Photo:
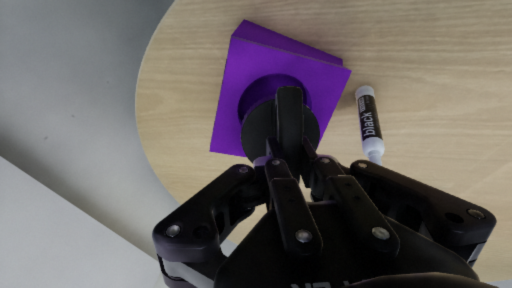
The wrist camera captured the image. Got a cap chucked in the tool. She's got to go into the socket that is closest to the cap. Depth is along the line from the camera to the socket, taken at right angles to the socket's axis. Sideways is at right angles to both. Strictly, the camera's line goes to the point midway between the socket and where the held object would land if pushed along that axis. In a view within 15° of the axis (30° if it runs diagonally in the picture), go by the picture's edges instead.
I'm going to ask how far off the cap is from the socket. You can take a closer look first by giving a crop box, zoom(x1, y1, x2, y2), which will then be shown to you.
zoom(190, 40, 370, 220)
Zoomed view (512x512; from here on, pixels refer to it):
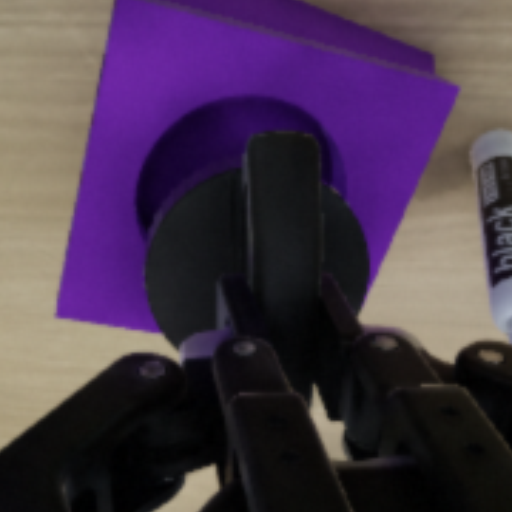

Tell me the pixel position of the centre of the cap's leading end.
(248,259)

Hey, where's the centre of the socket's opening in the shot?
(242,202)

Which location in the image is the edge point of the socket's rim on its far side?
(277,285)

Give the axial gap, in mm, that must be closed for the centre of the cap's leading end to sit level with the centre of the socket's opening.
12 mm

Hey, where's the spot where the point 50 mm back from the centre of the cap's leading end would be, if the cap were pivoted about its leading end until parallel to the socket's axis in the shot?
(284,345)

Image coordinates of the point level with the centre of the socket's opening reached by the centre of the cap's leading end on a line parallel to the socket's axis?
(242,243)

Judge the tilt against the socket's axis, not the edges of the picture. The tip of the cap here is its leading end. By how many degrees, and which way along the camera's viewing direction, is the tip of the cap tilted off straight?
12° away from the camera

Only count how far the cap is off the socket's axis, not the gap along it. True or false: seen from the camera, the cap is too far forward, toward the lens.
False

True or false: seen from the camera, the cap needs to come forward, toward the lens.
True

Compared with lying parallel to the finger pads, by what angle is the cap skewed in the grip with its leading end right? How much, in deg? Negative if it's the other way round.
1

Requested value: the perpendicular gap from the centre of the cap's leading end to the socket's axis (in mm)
15 mm
